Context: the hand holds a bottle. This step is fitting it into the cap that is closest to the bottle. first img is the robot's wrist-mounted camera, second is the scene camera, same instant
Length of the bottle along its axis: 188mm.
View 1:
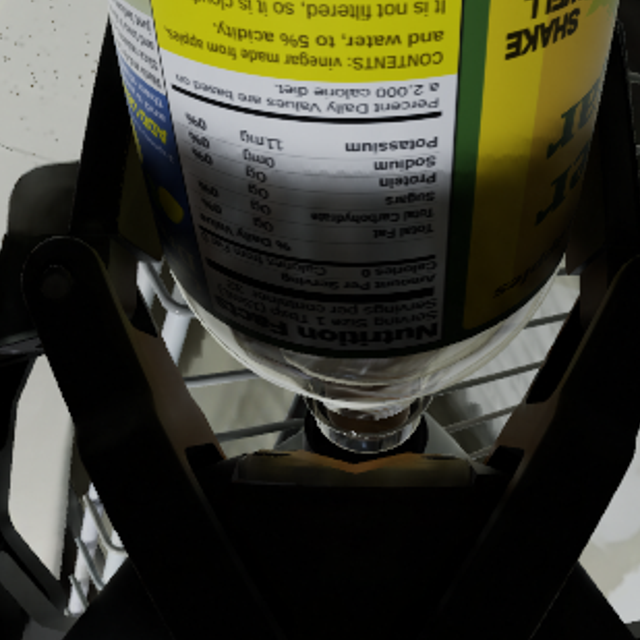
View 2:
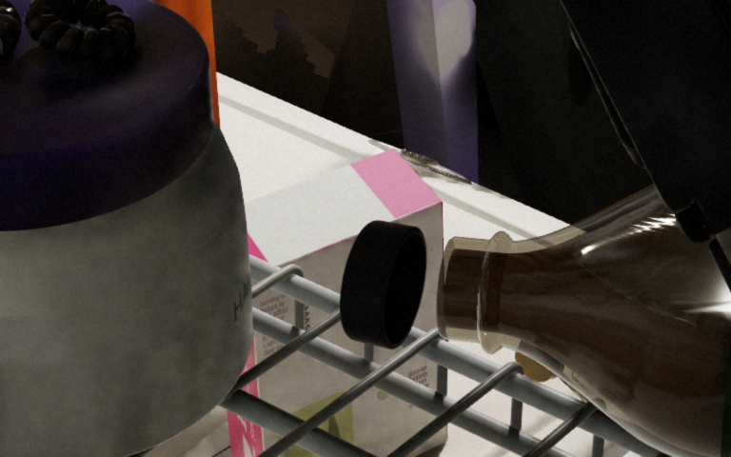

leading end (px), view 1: (368, 409)
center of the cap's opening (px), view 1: (366, 427)
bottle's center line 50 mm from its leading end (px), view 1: (366, 262)
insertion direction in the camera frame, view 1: [-0.15, 0.82, 0.55]
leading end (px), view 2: (445, 287)
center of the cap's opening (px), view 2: (404, 288)
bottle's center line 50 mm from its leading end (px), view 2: (656, 307)
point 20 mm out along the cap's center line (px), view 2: (483, 304)
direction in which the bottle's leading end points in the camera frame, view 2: [-0.97, -0.09, 0.22]
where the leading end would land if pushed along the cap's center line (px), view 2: (407, 279)
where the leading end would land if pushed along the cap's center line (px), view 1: (363, 433)
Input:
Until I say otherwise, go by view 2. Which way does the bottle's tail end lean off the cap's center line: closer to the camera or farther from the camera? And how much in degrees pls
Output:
farther, 7 degrees
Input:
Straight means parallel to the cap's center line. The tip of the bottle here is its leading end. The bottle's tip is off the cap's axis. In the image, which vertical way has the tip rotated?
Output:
Down
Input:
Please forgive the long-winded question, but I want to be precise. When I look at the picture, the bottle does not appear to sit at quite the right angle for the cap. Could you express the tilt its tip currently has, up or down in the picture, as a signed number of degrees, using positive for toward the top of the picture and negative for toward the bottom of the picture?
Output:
-6°
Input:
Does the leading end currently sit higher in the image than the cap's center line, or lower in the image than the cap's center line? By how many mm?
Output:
higher, 2.2 mm
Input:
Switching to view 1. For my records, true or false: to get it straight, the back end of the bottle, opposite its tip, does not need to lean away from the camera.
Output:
False
